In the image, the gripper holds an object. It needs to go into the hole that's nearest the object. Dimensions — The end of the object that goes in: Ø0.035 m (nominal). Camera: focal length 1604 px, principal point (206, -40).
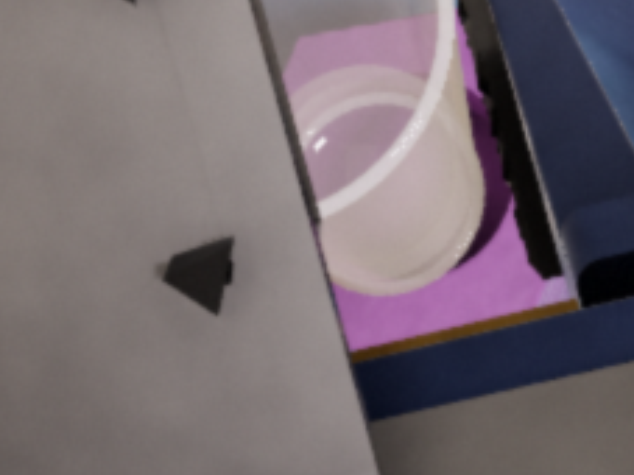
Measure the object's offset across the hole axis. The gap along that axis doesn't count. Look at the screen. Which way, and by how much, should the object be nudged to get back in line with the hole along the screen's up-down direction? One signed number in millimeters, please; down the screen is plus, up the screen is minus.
-3.9 mm

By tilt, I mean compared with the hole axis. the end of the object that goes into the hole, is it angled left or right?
left

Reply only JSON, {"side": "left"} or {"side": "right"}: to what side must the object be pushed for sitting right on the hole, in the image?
{"side": "right"}
